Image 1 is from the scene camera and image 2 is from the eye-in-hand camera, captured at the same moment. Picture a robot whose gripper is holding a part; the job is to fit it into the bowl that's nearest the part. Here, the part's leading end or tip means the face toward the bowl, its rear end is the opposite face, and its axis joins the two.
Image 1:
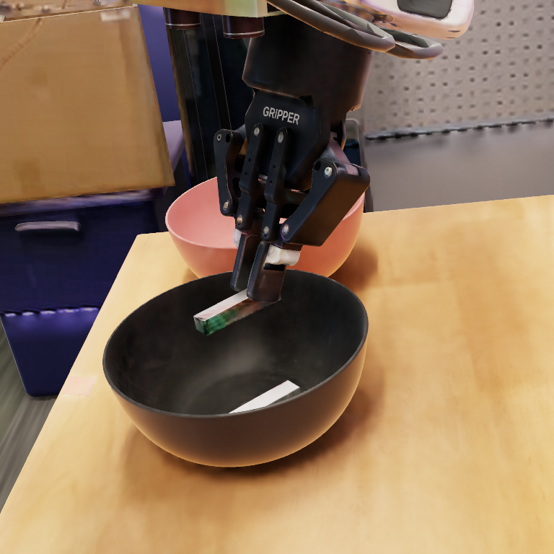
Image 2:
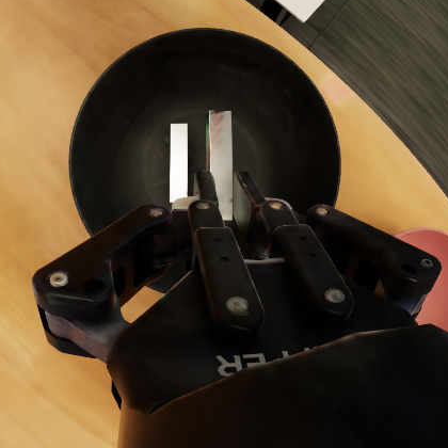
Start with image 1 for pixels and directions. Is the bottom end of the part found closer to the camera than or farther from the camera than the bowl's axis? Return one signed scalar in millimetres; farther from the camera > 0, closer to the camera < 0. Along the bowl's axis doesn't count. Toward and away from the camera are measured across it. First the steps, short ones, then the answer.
Leading end at [239, 314], bowl at [234, 332]
Gap along the axis ≈ 9.5 mm
Pushed straight in, it lands at [242, 326]
Its miss has a component of 4.1 px farther from the camera
Scale that way ≈ 0.81 px/mm
Offset = 4.1 / 0.81 = 5.1 mm
Answer: +5.1

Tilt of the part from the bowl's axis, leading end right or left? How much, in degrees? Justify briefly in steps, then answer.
Leading end at [239, 314]
10 mm back along its center line: [237, 300]
If it were straight, that would be at [237, 301]
The difference has a component of 0.1 px left
At about 1.58 px/mm, that's 0.1 / 1.58 = 0.1 mm
Its rear end leans asin(0.1 / 10) = 1° that way, so its leading end points right
Answer: Right, 1 degree

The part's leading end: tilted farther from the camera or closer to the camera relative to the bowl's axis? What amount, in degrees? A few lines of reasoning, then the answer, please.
Leading end at [239, 314]
10 mm back along its center line: [237, 300]
If it were straight, that would be at [237, 301]
The difference has a component of 0.3 px farther from the camera
At about 0.78 px/mm, that's 0.3 / 0.78 = 0.4 mm
Its rear end leans asin(0.4 / 10) = 2° that way, so its leading end points closer to the camera
Answer: Closer, 2 degrees
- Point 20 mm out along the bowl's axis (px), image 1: [229, 305]
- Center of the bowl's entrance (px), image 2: [211, 156]
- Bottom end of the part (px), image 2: [217, 166]
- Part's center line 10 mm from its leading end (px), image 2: [220, 164]
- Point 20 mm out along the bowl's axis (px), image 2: [216, 150]
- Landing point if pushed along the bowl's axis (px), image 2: [215, 168]

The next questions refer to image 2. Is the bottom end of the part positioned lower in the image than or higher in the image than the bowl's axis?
Lower
